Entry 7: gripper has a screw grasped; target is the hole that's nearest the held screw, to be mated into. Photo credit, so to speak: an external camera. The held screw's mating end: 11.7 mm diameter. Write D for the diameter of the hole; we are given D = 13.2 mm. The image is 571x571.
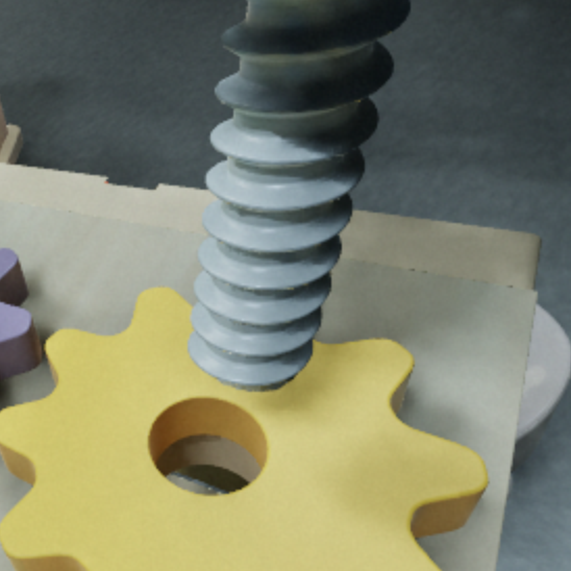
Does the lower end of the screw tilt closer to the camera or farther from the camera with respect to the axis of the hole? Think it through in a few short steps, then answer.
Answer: If it were straight, the screw would be seen about 38° from end-on
It's seen about 46° from end-on
Its tail end leans 46 - 38 = 8° farther from the camera, so its lower end points closer to the camera
=> closer

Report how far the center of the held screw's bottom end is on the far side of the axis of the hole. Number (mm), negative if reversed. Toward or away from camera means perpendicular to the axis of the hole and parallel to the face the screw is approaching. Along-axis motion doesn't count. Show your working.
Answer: Lower end at (241, 358), hole at (206, 442)
Gap along the axis ≈ 13.0 mm
Pushed straight in, it lands at (239, 425)
Its miss has a component of 19.7 px farther from the camera
Scale that way ≈ 7.19 px/mm
Offset = 19.7 / 7.19 = 2.7 mm
=> 2.7

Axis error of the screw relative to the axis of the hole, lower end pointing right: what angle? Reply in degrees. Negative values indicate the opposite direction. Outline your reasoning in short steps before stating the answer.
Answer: Lower end at (241, 358)
30 mm back along its center line: (293, 84)
If it were straight, that would be at (248, 110)
The difference has a component of 47.6 px right
At about 14.63 px/mm, that's 47.6 / 14.63 = 3.3 mm
Its tail end leans asin(3.3 / 30) = 6° that way, so its lower end points left
=> -6
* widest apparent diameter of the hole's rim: 120 px
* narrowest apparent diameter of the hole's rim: 96 px
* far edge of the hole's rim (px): (206, 396)
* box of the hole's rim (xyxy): [148, 397, 267, 494]
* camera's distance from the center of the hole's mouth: 8.4 cm
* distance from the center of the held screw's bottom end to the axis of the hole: 4.7 mm
